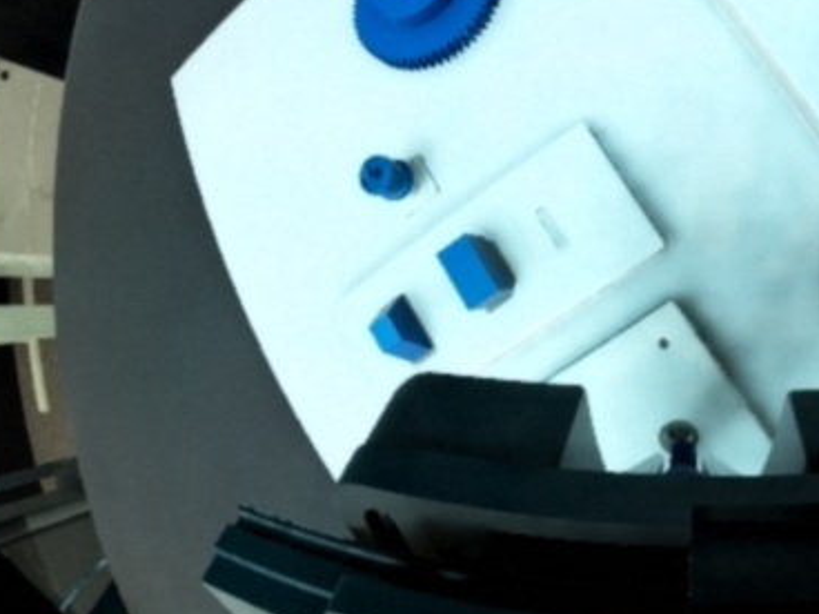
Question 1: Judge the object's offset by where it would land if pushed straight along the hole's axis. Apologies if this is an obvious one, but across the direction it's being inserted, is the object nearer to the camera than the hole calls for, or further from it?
further

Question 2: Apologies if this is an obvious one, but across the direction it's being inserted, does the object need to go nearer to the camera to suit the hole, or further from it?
nearer

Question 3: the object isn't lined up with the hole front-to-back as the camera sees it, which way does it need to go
forward, toward the camera

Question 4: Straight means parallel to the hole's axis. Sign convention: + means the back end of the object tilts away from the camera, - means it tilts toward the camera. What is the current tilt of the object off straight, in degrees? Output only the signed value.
+9

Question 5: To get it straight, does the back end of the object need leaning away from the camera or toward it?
Toward the camera

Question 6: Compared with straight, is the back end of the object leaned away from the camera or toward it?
Away from the camera

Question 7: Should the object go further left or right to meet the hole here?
left
